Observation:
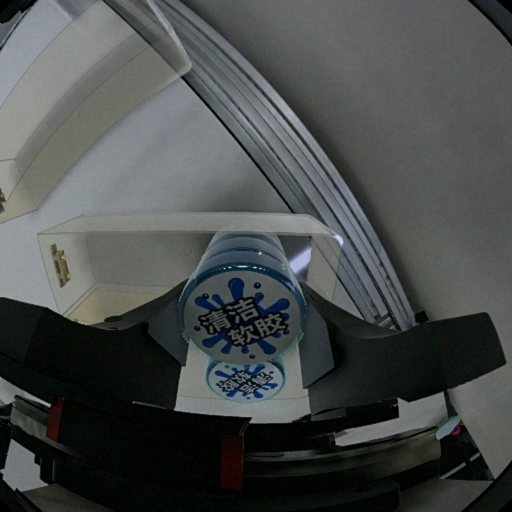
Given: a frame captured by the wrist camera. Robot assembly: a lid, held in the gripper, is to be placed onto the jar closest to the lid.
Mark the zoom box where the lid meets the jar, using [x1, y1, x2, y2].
[120, 170, 330, 380]
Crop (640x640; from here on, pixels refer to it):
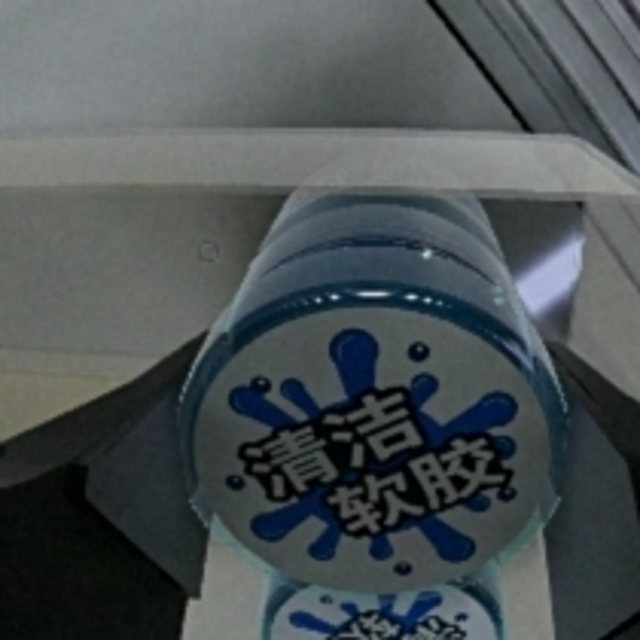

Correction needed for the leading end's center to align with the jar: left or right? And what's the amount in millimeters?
0 mm

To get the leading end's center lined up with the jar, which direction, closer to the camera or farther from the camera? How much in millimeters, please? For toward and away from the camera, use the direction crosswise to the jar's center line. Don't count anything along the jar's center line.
3 mm farther

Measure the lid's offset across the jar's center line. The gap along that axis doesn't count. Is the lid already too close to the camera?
Yes
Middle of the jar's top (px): x=375, y=391
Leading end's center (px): x=374, y=418
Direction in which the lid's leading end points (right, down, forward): [-0.02, -0.35, 0.94]
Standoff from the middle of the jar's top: 14 mm
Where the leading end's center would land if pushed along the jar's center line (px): x=376, y=377
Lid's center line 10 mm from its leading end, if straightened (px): x=372, y=450
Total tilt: 0.8°
